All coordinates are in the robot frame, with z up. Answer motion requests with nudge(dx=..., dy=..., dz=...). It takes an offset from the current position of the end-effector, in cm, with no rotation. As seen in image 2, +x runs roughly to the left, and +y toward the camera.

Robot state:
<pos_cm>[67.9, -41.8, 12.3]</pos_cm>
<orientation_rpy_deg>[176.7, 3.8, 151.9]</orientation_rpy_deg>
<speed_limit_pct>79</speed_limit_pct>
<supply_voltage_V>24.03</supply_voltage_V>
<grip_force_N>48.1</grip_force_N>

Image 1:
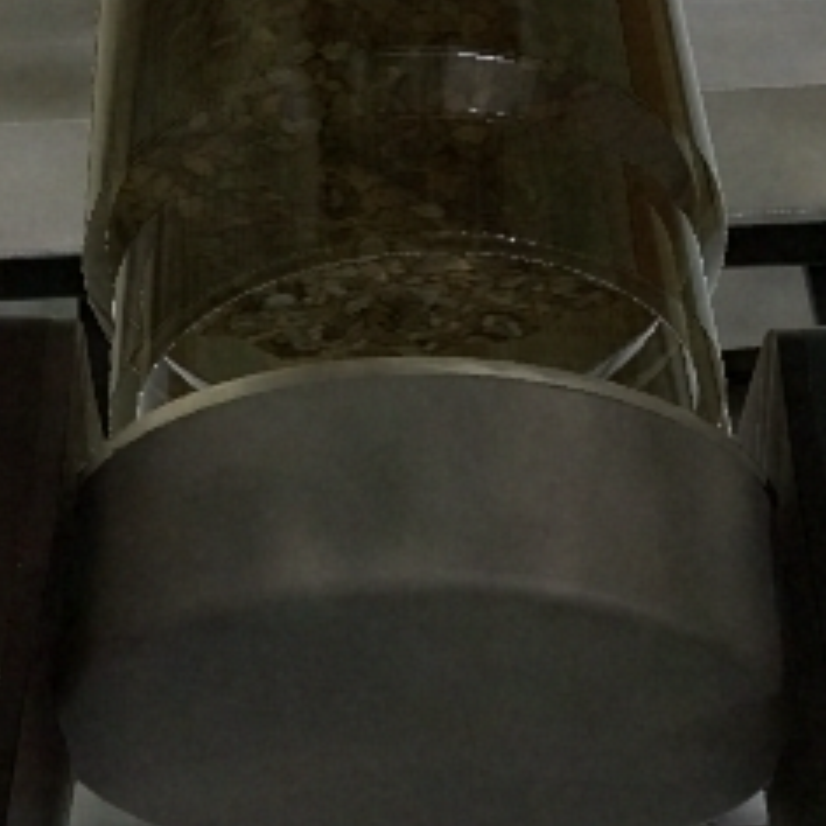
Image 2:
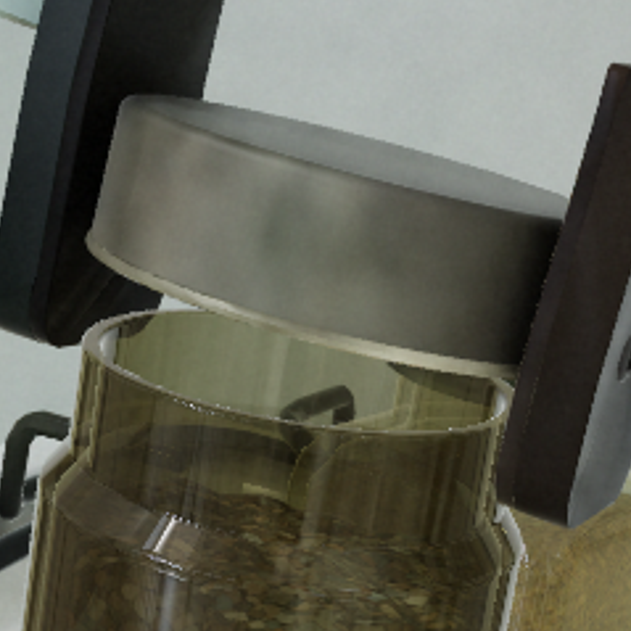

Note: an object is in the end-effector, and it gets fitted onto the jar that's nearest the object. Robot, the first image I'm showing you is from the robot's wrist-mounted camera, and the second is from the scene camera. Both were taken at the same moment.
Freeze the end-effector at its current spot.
nudge(dx=0.0, dy=0.0, dz=0.0)
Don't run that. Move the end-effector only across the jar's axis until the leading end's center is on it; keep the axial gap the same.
nudge(dx=0.2, dy=0.4, dz=0.0)
